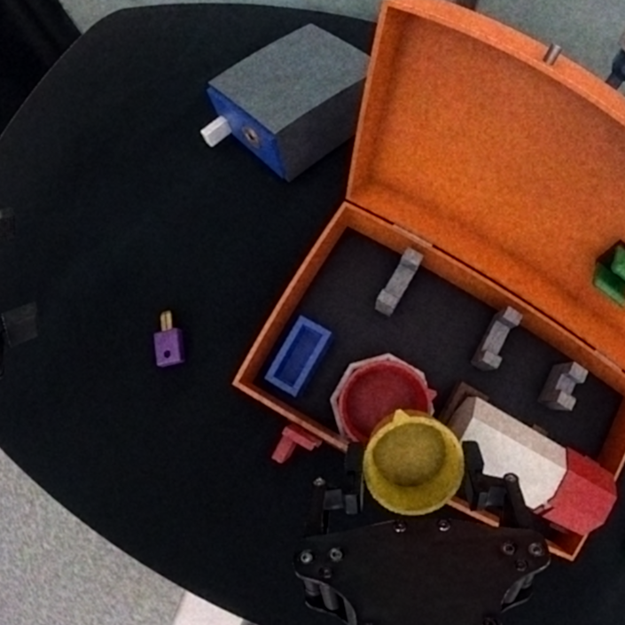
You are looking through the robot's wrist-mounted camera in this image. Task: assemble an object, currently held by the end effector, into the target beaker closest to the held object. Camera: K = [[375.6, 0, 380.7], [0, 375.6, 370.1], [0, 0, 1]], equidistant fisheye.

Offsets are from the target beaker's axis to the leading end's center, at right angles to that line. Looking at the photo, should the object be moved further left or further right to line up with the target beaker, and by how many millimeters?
Further left, 13.2 mm
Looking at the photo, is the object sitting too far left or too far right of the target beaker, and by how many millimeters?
Too far right, 13.2 mm
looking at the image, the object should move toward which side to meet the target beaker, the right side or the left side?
the left side
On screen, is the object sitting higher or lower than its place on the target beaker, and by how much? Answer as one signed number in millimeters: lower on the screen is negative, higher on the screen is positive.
-25.5 mm
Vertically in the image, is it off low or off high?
Low
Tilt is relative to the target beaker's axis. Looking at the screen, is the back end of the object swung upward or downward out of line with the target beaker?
downward
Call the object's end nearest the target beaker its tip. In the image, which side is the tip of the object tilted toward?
Right
